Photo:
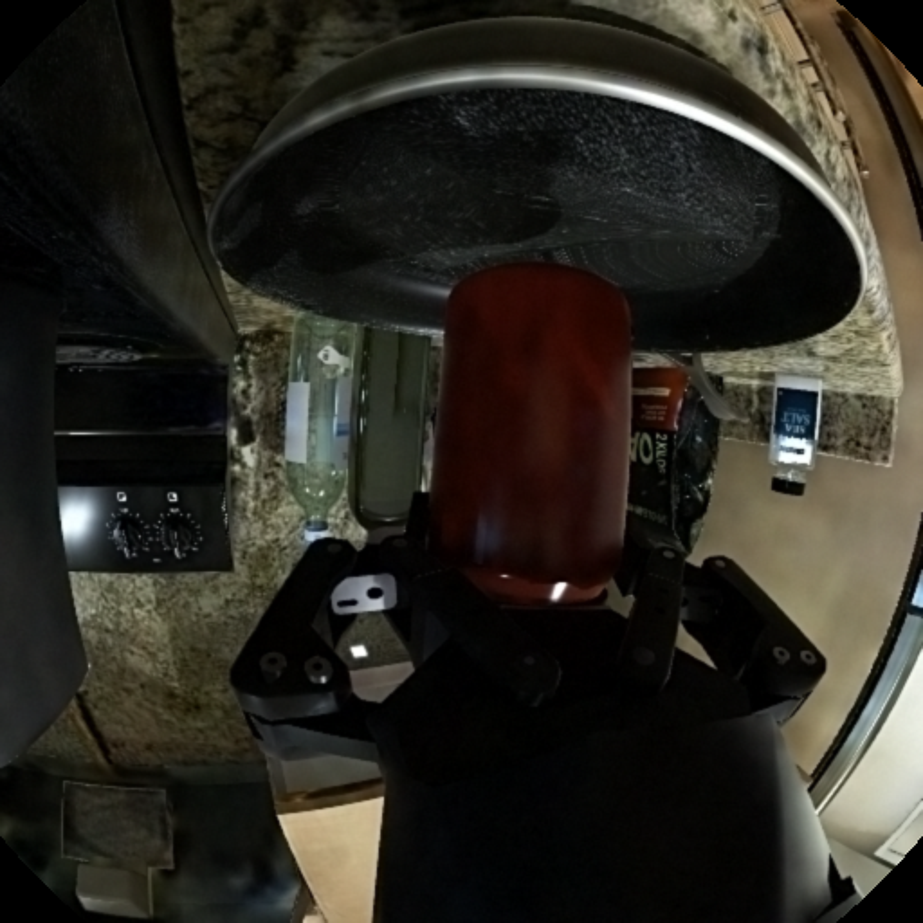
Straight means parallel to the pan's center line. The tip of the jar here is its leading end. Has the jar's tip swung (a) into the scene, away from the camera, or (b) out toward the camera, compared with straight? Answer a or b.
a

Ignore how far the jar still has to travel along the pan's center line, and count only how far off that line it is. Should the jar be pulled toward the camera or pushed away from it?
pushed

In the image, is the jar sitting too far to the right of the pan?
Yes

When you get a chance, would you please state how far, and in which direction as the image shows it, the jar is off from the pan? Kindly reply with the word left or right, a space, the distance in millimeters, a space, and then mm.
right 1 mm

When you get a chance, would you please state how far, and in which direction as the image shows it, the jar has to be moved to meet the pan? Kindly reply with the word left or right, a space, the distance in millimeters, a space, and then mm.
left 1 mm
